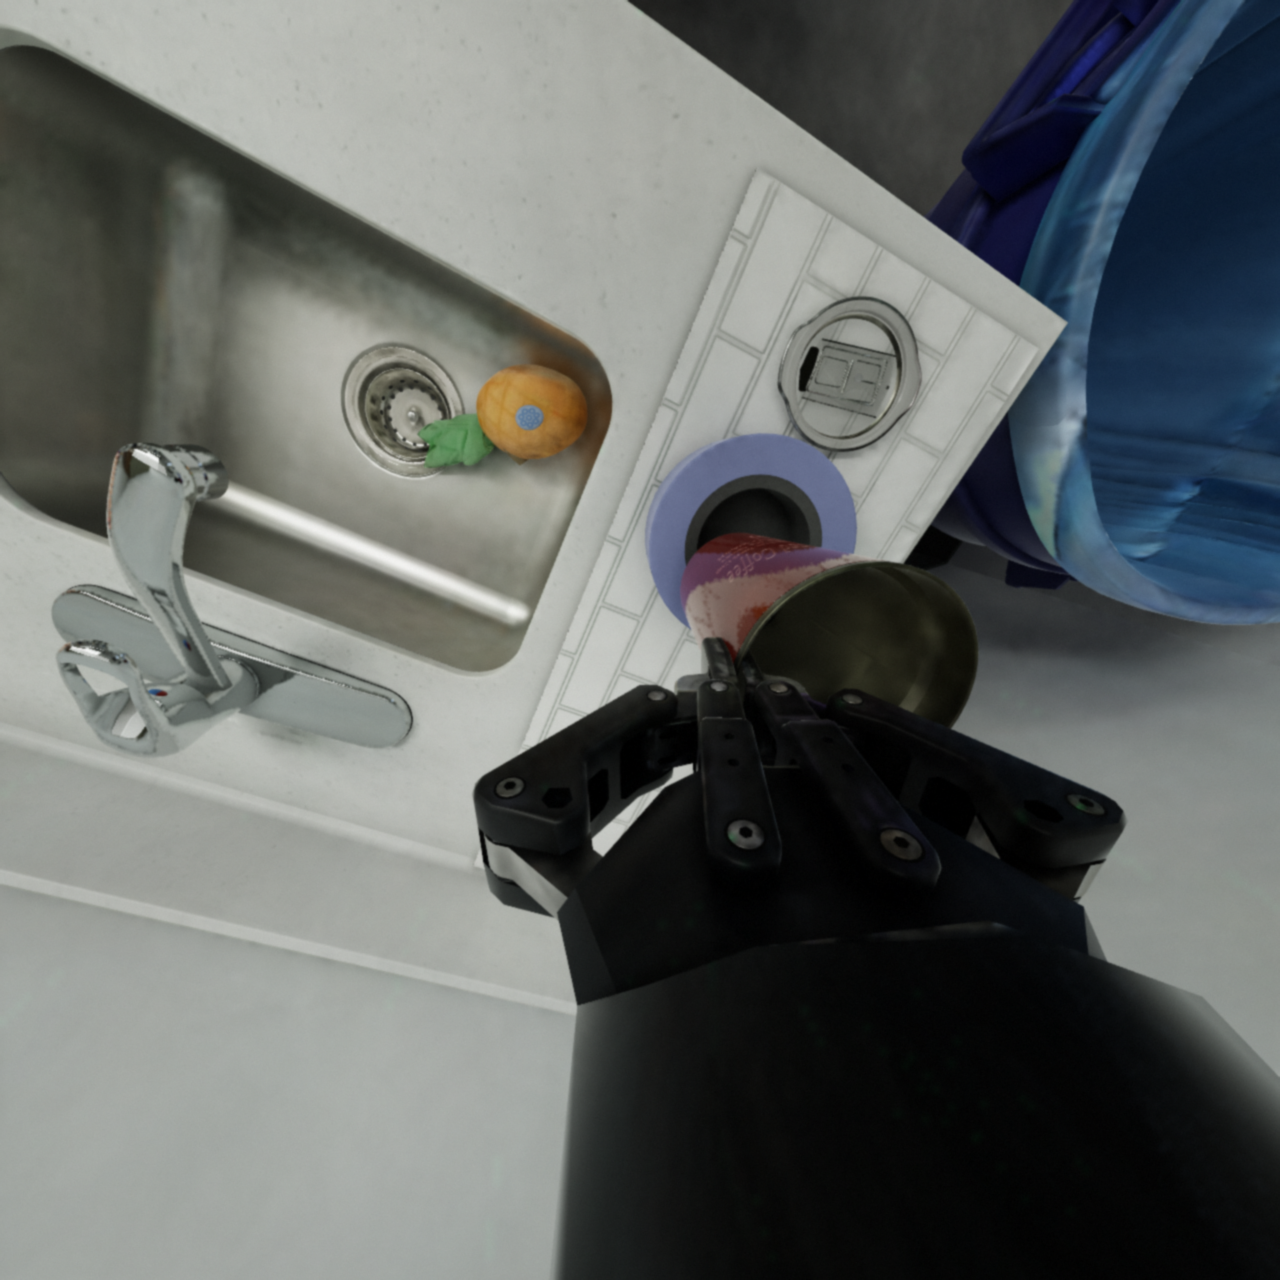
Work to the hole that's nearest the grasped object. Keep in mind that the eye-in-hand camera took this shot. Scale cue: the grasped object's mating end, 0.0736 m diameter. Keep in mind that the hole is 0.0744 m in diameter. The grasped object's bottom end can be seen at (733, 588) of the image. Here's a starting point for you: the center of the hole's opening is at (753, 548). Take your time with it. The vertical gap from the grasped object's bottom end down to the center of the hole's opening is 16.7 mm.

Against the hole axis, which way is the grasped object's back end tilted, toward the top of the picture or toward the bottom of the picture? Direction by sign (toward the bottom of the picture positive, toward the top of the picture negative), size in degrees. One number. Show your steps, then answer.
Leading end at (733, 588)
50 mm back along its center line: (761, 611)
If it were straight, that would be at (756, 612)
The difference has a component of 1.5 px toward the top of the picture
At about 1.8 px/mm, that's 1.5 / 1.8 = 0.8 mm
Its back end leans asin(0.8 / 50) = 1° that way, so its leading end points toward the bottom of the picture
Answer: -1
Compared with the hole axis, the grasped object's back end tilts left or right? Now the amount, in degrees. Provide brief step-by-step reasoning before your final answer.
Leading end at (733, 588)
50 mm back along its center line: (761, 611)
If it were straight, that would be at (756, 612)
The difference has a component of 4.7 px right
At about 1.86 px/mm, that's 4.7 / 1.86 = 2.5 mm
Its back end leans asin(2.5 / 50) = 3° that way, so its leading end points left
Answer: 3° right
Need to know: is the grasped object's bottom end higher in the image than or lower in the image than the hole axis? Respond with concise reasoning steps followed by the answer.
Leading end at (733, 588), hole at (753, 548)
Gap along the axis ≈ 16.7 mm
Pushed straight in, it lands at (727, 581)
Its miss has a component of 33.1 px toward the bottom of the picture
Scale that way ≈ 1.5 px/mm
Offset = 33.1 / 1.5 = 22.1 mm
Answer: Lower
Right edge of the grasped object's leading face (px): (786, 586)
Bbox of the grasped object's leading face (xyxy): [679, 532, 786, 639]
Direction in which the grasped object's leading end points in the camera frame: [-0.10, -0.35, 0.93]
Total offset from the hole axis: 26.9 mm
